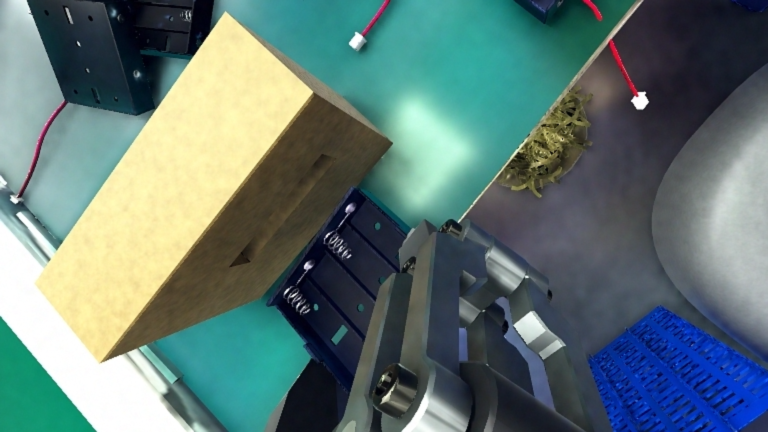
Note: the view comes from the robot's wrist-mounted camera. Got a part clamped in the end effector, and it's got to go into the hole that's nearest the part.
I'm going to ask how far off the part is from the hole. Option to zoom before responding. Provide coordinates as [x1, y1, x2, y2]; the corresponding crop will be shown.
[190, 80, 450, 340]
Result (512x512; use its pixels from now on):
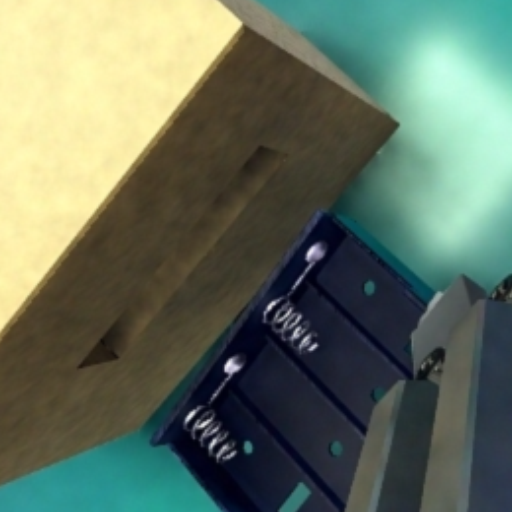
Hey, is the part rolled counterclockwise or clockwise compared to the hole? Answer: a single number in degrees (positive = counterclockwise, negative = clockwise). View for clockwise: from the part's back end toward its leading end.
2
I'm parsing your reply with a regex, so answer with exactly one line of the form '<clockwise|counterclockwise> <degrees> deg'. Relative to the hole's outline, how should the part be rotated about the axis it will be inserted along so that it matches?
clockwise 2 deg
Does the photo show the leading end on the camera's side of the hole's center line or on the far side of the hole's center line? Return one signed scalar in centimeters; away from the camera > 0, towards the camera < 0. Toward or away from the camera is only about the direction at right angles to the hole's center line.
-0.04
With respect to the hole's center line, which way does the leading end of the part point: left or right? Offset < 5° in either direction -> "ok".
ok
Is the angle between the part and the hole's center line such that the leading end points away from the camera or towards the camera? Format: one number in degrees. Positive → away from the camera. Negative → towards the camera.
13
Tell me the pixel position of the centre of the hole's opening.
(183, 260)
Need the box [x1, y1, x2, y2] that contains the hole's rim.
[75, 145, 289, 369]
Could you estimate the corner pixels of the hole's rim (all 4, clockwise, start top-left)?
(259, 145), (289, 154), (118, 359), (75, 369)
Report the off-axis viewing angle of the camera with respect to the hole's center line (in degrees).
70°
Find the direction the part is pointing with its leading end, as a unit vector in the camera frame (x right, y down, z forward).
[-0.68, -0.62, 0.39]
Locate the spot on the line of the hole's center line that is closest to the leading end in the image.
(250, 327)
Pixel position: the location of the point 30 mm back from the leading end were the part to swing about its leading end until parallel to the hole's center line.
(348, 428)
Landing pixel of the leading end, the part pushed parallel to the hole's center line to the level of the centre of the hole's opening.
(182, 261)
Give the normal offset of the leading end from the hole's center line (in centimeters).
0.05 cm
